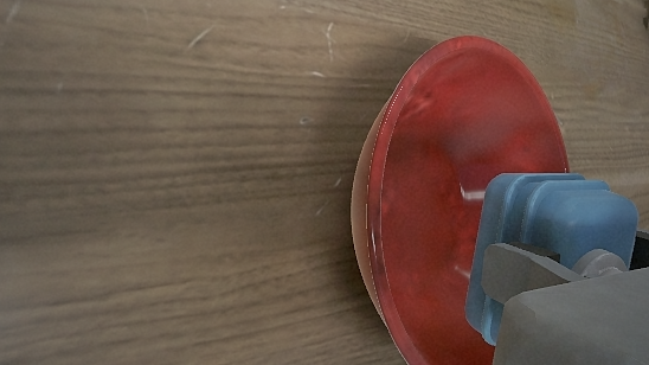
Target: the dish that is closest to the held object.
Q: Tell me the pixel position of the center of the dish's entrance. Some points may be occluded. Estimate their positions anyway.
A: [493, 210]
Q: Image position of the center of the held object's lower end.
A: [508, 245]
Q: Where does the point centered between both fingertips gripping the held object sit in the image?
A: [556, 253]
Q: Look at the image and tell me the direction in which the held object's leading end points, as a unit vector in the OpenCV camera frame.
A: [-0.50, -0.17, 0.85]
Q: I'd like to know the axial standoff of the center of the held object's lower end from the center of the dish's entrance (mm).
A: 24 mm
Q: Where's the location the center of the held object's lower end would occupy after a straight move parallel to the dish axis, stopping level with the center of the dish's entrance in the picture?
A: [456, 239]
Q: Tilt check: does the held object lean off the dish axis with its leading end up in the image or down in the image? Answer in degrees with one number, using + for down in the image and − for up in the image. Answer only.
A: -16
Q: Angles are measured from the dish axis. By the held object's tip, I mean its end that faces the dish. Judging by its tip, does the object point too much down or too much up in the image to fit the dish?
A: up
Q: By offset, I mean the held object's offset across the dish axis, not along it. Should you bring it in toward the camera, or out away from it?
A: Out away from it
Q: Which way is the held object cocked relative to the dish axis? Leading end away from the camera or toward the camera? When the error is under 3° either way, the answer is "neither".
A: away
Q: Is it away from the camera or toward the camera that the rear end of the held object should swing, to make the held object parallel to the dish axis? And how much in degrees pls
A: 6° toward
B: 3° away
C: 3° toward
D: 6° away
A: D
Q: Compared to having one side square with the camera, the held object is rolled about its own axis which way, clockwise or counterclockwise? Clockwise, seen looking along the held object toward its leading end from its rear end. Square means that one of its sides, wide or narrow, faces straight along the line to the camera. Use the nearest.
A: counterclockwise
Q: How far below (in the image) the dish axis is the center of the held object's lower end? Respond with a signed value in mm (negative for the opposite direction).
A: 14
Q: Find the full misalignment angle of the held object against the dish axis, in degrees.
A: 17°
